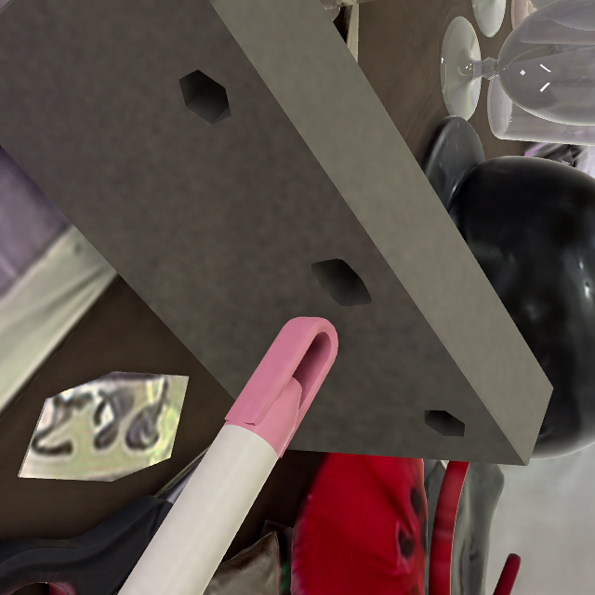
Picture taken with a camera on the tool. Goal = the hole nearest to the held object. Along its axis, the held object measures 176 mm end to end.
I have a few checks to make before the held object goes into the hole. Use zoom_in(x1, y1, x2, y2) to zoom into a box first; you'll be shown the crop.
zoom_in(120, 230, 480, 590)
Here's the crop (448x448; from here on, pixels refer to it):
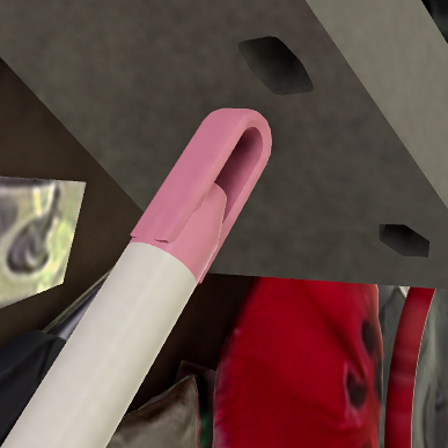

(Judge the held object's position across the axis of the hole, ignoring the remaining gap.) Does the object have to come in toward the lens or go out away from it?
out

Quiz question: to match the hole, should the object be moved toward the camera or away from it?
Away from it

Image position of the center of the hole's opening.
[275, 66]

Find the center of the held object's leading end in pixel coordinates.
[249, 117]

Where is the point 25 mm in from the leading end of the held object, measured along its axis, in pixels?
[184, 227]

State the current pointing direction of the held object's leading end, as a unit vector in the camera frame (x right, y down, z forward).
[0.45, -0.71, 0.54]

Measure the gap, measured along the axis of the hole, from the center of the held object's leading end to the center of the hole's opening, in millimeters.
14.3

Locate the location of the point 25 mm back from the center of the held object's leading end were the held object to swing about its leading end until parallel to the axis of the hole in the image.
[184, 226]

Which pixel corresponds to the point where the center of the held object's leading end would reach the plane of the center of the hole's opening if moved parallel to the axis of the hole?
[282, 63]
